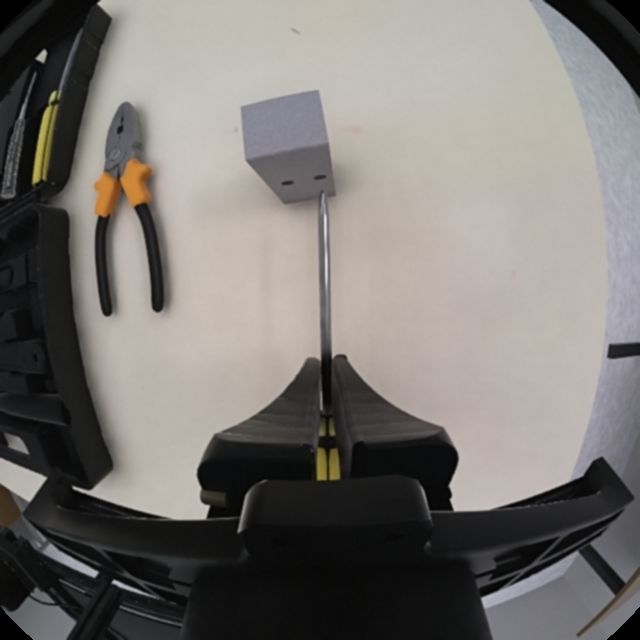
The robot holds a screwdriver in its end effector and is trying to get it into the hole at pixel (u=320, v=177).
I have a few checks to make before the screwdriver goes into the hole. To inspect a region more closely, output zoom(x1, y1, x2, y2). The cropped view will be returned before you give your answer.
zoom(270, 130, 410, 270)
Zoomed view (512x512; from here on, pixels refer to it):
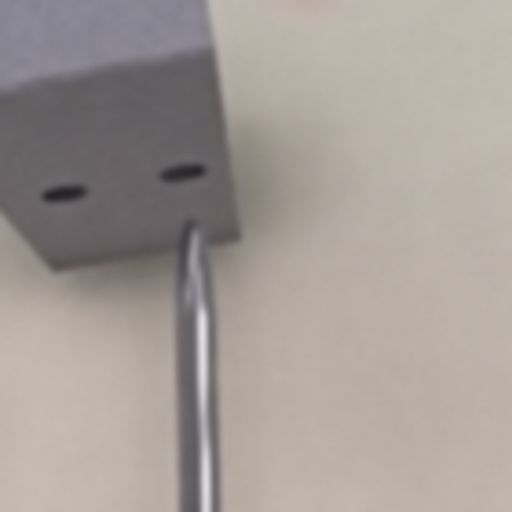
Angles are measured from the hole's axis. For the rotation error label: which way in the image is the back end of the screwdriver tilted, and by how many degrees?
Left, 7°
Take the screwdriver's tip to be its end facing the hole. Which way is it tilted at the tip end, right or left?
right
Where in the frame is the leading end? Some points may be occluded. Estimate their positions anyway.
(193, 221)
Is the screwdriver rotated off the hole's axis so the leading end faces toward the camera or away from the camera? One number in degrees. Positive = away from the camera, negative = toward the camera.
0
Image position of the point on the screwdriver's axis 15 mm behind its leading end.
(196, 350)
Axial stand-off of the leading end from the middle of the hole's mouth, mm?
9.3 mm
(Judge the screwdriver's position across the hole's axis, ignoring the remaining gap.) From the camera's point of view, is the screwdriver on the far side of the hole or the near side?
The near side
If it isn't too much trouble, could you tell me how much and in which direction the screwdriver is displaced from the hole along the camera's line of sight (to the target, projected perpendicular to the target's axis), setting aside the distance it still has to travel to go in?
9.3 mm toward the camera
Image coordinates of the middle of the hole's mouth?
(183, 173)
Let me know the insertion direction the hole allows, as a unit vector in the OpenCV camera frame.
[-0.14, -0.98, -0.13]
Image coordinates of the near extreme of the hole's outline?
(182, 164)
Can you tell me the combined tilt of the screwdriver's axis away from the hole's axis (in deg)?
7°
